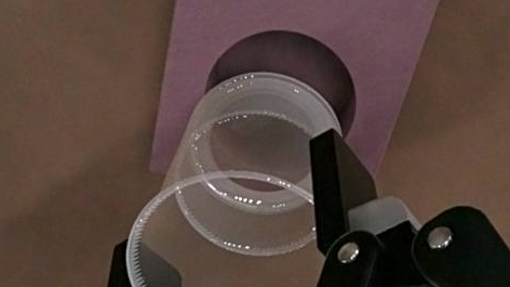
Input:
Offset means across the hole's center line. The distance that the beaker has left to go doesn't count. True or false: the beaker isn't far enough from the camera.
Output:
False

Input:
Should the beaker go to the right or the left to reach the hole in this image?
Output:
The right

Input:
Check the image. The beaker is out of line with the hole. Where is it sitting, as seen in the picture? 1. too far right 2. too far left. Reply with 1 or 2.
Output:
2
